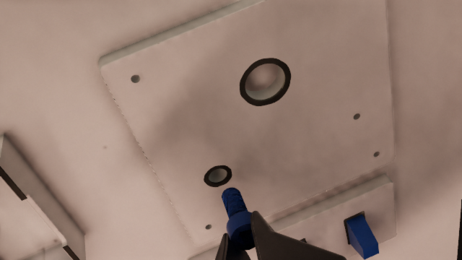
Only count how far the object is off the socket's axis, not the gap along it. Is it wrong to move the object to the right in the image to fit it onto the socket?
Yes
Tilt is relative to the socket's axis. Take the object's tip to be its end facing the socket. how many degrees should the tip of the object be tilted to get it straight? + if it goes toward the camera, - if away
+10.1°
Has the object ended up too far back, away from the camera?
Yes
